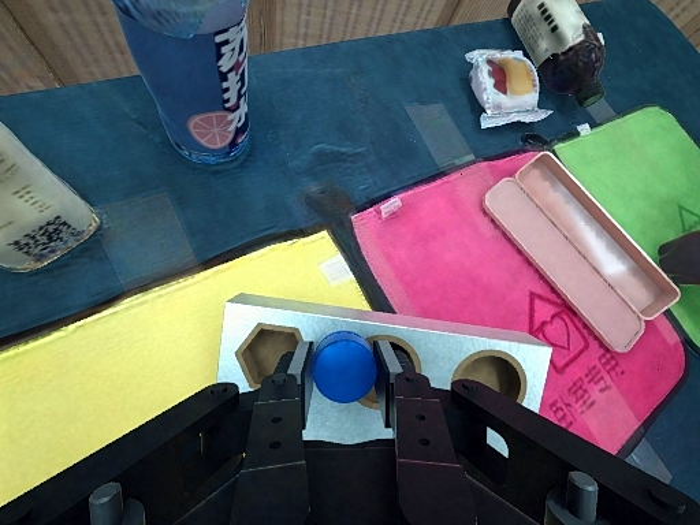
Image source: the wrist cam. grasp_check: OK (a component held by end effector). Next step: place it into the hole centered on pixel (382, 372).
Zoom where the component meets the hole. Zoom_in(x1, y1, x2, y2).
zoom_in(220, 220, 430, 430)
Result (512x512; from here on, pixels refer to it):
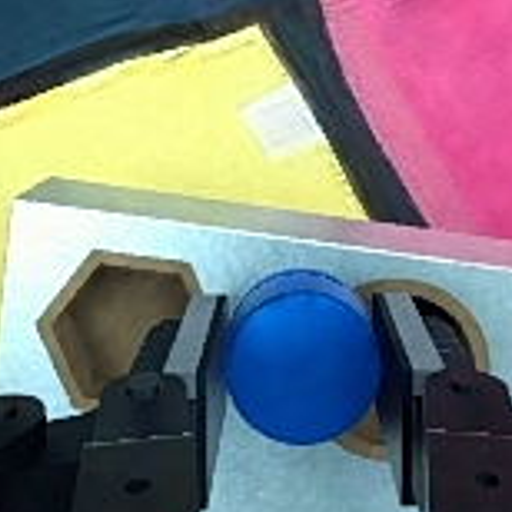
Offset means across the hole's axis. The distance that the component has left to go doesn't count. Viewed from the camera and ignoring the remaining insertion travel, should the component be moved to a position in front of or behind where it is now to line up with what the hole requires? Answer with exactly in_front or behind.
behind
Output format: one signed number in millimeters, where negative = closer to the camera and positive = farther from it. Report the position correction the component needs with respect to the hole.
12
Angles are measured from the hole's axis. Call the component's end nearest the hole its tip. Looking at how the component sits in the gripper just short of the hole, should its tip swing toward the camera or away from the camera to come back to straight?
Its tip should swing 4° toward the camera.
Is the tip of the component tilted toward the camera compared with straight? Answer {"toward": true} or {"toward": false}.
{"toward": false}
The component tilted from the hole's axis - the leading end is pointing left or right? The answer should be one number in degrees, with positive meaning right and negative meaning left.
-1
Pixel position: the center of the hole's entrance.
(395, 371)
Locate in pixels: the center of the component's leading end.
(300, 339)
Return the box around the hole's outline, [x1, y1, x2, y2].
[315, 294, 474, 447]
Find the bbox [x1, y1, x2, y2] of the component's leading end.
[227, 267, 372, 411]
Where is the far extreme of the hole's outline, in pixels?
(406, 446)
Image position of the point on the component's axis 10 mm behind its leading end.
(301, 356)
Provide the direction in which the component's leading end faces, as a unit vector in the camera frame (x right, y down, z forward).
[-0.03, -0.02, 1.00]
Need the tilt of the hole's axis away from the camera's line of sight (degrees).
26
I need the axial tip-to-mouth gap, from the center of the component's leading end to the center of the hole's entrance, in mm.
5
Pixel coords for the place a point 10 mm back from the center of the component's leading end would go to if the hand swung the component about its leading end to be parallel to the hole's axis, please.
(300, 360)
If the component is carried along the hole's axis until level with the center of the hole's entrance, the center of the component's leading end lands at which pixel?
(300, 329)
